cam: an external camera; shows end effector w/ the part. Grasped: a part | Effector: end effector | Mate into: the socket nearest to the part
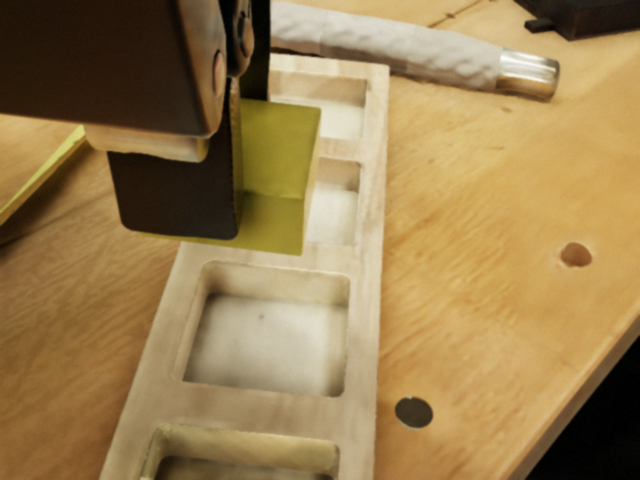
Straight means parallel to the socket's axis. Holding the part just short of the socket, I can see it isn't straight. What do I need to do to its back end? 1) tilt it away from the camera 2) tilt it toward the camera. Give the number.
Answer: 1

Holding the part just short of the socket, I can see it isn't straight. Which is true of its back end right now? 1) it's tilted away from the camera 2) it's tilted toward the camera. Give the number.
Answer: 2

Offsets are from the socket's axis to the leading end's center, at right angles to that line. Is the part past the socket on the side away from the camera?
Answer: Yes

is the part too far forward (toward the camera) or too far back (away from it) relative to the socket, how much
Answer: too far back, 2 mm

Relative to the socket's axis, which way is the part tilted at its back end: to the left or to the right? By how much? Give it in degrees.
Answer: 0°

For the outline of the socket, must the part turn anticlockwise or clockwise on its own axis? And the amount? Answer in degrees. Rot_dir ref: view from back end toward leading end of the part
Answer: 1° anticlockwise

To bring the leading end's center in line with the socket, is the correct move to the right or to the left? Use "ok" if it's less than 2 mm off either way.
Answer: right

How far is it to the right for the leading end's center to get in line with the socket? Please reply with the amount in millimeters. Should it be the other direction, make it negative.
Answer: 8

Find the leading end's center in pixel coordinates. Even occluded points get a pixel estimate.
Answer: (233, 199)

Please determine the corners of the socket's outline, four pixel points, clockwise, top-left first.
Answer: (204, 259), (352, 275), (343, 399), (168, 380)

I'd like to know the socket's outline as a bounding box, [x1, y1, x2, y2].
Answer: [168, 259, 352, 399]

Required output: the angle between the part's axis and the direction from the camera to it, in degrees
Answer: 47

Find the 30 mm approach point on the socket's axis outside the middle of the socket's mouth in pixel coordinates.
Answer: (271, 227)

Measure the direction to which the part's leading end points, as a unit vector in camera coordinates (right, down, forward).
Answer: [-0.07, 0.70, 0.71]

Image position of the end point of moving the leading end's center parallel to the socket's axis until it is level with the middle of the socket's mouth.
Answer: (234, 318)
